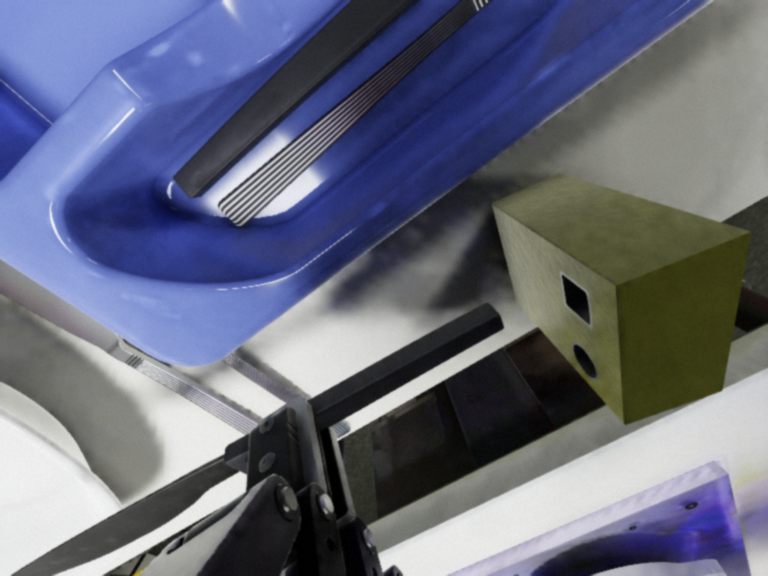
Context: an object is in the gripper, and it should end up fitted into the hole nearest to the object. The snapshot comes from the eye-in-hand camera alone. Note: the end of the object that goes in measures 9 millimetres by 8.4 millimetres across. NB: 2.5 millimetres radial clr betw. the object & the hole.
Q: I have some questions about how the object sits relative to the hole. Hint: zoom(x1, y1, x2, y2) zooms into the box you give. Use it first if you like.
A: zoom(380, 180, 600, 400)
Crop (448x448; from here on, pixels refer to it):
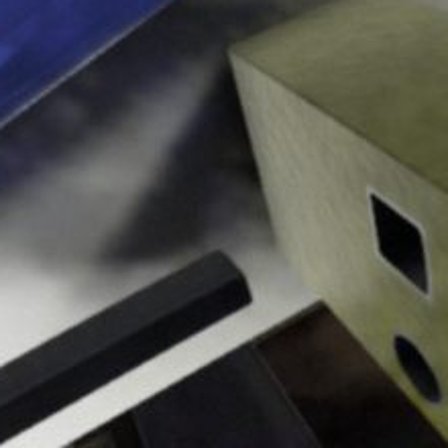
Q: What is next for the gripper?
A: Swing the object's back end 7.1° toward the top of the picture and 2.0° to the far side, pivoting on its leading end. Turn it 6.7° counterclockwise, as seen from its back end. Move the object 5 mm toward the bottom of the picture and 7 mm to the near side. Then push it straight in.
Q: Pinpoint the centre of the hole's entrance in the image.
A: (399, 243)
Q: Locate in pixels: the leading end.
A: (237, 274)
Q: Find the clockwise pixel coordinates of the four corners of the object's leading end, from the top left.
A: (219, 245), (245, 273), (255, 304), (230, 275)
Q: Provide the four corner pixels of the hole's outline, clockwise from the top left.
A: (369, 191), (422, 231), (429, 298), (379, 254)
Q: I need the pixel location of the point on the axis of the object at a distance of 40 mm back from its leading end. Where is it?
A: (42, 383)
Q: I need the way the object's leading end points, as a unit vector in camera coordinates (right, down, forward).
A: [0.87, -0.50, -0.04]
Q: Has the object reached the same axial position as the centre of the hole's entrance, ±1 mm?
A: No
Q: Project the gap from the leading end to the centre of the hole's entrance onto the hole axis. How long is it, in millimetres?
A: 24 mm
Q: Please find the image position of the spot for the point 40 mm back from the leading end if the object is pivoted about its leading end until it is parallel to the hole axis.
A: (32, 357)
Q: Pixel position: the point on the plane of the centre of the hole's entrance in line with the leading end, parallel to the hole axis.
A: (369, 221)
